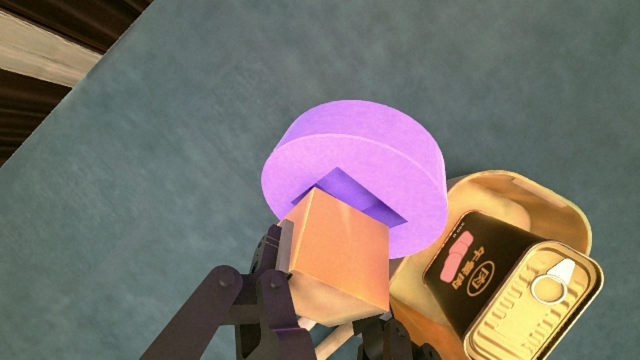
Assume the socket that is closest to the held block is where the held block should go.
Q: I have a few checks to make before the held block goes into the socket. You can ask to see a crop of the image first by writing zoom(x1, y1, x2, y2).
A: zoom(240, 80, 490, 330)
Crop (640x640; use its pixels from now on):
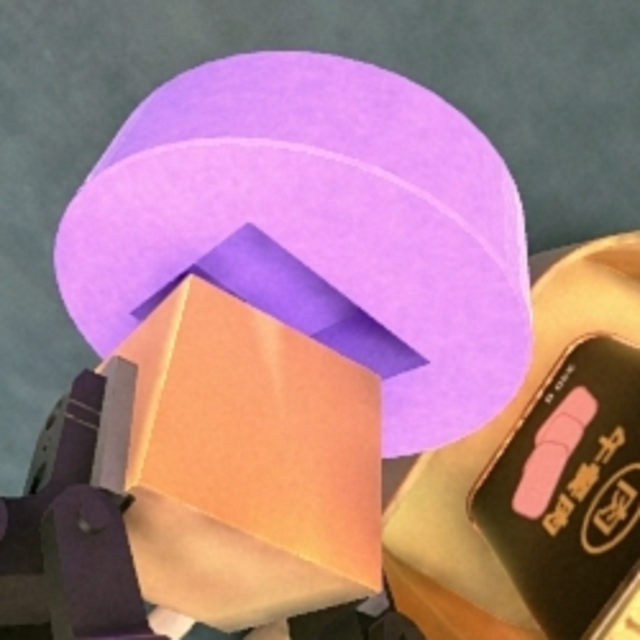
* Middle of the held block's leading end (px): (229, 372)
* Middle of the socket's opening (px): (269, 336)
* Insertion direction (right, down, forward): [0.29, -0.69, 0.66]
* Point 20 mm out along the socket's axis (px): (250, 402)
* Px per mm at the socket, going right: 3.9
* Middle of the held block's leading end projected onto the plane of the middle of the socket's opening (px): (241, 337)
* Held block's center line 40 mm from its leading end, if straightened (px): (179, 528)

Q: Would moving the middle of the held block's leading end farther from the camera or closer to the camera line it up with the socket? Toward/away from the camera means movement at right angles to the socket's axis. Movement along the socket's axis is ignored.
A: Closer

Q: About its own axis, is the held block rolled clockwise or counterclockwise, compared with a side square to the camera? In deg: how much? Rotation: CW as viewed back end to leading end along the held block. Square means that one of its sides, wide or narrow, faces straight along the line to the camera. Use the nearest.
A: Clockwise, 29°

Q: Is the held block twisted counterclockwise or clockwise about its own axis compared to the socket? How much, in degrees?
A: Counterclockwise, 4°

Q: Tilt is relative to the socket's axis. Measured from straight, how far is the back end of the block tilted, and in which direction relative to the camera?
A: 2°, toward the camera

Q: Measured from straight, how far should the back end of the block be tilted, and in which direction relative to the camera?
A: 2°, away from the camera

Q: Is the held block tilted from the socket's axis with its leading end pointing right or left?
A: Left
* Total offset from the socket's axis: 8.1 mm
